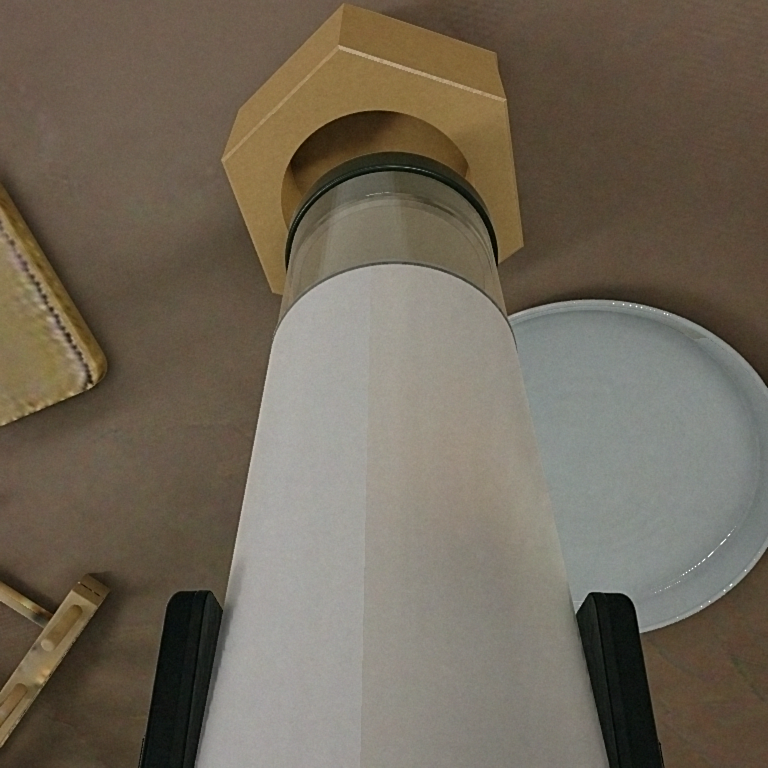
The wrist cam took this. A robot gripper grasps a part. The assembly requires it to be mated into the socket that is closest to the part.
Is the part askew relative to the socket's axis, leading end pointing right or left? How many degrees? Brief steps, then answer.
Leading end at (391, 246)
50 mm back along its center line: (392, 340)
If it were straight, that would be at (391, 347)
The difference has a component of 0.9 px right
At about 3.77 px/mm, that's 0.9 / 3.77 = 0.2 mm
Its back end leans asin(0.2 / 50) = 0° that way
=> 0°

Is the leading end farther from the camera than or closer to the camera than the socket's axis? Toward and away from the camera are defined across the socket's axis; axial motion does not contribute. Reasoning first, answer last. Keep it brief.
Leading end at (391, 246), socket at (378, 205)
Gap along the axis ≈ 35.9 mm
Pushed straight in, it lands at (390, 191)
Its miss has a component of 14.0 px closer to the camera
Scale that way ≈ 2.58 px/mm
Offset = 14.0 / 2.58 = 5.4 mm
=> Closer

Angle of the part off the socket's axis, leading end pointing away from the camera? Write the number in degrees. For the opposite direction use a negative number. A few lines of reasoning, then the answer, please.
Leading end at (391, 246)
50 mm back along its center line: (392, 340)
If it were straight, that would be at (391, 347)
The difference has a component of 7.0 px closer to the camera
At about 2.94 px/mm, that's 7.0 / 2.94 = 2.4 mm
Its back end leans asin(2.4 / 50) = 3° that way, so its leading end points farther from the camera
=> 3
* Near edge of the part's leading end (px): (392, 149)
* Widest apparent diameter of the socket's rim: 195 px
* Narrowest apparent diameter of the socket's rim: 175 px
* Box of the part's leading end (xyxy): [290, 149, 492, 329]
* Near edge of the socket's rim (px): (378, 110)
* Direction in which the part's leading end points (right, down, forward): [0.00, -0.63, 0.78]
